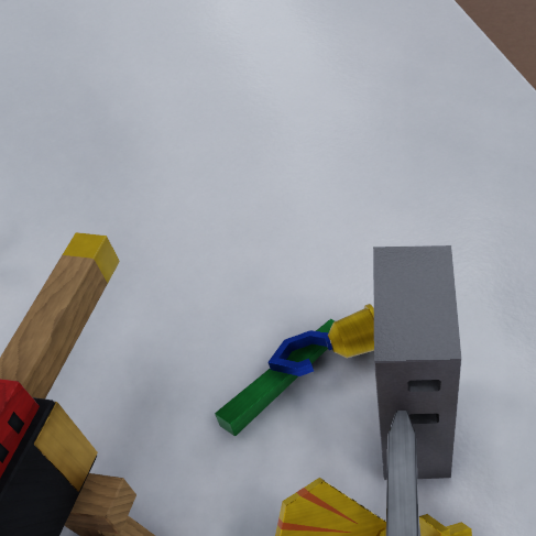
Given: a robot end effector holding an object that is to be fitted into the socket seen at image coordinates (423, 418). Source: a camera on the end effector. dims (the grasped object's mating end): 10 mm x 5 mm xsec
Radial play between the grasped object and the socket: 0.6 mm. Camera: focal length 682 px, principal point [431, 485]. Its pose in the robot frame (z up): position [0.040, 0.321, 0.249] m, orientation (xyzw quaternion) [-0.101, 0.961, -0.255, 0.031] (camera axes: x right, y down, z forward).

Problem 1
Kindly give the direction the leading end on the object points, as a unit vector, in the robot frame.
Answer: [0.24, -0.96, -0.16]
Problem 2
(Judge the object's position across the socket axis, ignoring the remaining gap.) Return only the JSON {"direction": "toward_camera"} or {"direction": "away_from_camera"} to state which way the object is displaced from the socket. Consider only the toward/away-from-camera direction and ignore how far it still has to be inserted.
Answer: {"direction": "toward_camera"}
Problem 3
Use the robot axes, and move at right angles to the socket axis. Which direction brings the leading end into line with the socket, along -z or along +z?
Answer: -z
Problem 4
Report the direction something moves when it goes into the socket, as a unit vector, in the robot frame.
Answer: [0.26, -0.97, 0.00]
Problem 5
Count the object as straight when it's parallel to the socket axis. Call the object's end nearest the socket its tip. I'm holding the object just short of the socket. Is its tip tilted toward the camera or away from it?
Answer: Away from the camera.
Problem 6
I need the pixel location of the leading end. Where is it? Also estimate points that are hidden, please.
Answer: [402, 414]
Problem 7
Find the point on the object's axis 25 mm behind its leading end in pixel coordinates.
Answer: [402, 467]
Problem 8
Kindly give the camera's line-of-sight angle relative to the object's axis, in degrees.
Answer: 45
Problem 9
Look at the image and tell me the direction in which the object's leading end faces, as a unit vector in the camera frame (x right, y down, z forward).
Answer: [-0.03, -0.78, 0.63]
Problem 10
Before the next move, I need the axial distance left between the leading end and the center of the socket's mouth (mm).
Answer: 1.1
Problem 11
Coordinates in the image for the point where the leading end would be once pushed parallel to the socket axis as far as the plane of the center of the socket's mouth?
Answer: [401, 411]
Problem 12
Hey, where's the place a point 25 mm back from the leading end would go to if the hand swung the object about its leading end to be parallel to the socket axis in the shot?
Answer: [404, 473]
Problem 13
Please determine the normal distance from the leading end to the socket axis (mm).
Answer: 9.2
